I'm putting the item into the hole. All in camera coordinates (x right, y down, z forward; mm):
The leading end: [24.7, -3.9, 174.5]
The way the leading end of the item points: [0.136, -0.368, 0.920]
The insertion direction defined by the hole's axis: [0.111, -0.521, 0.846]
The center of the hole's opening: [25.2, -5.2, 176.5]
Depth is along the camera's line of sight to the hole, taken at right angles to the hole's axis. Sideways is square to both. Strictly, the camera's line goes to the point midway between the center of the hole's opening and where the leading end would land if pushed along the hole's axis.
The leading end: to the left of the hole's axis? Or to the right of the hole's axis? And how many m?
0.0003 m left

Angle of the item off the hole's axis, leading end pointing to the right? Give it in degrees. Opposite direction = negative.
1

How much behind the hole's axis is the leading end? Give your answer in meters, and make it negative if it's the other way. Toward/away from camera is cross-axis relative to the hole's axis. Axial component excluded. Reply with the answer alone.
0.0000

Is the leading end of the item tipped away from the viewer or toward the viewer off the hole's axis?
away
